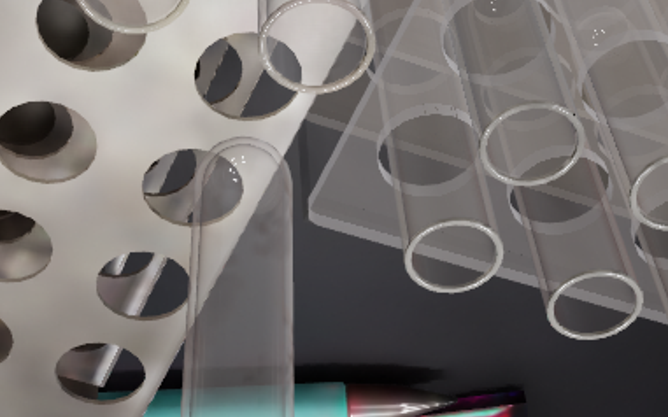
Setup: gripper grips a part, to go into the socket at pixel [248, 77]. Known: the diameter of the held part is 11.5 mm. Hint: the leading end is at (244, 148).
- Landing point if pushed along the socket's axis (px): (244, 138)
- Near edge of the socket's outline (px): (247, 31)
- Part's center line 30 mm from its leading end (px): (238, 359)

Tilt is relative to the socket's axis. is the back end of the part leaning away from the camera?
yes
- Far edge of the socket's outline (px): (248, 121)

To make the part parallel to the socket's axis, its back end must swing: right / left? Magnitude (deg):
Right, 1 deg

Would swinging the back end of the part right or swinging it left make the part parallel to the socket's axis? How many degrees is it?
Right, 1 deg

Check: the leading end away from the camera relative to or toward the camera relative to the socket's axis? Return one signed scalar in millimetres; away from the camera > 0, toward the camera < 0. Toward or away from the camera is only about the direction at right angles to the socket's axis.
9
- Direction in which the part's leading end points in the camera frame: [0.01, -0.73, 0.68]
